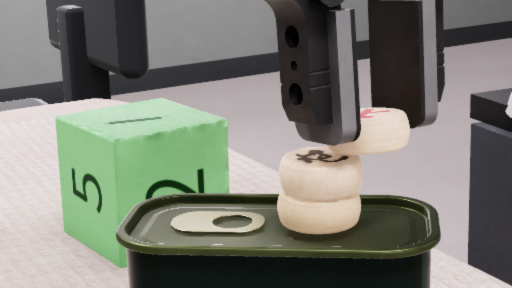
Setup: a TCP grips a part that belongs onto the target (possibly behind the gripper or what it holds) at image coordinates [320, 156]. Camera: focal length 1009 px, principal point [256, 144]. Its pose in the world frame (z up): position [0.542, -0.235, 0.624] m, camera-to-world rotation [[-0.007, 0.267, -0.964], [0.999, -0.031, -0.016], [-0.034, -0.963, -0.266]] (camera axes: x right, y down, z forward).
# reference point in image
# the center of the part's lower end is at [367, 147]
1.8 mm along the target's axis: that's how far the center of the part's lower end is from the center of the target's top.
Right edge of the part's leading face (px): [408, 145]
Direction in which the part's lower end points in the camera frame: [0.07, 0.98, 0.19]
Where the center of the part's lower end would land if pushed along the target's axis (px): [367, 153]
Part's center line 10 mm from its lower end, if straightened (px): [367, 114]
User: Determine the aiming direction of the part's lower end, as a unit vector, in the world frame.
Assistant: [0.08, 0.04, -1.00]
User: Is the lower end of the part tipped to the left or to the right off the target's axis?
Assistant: Right
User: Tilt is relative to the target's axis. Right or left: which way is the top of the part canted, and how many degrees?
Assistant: Left, 2.6 degrees
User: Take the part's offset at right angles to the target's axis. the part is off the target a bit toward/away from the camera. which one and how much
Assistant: away, 2.7 mm
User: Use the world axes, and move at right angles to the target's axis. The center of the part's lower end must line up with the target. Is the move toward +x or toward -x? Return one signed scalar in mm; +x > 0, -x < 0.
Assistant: 1.7
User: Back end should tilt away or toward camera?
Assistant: toward
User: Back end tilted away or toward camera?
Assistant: away
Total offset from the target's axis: 14.0 mm
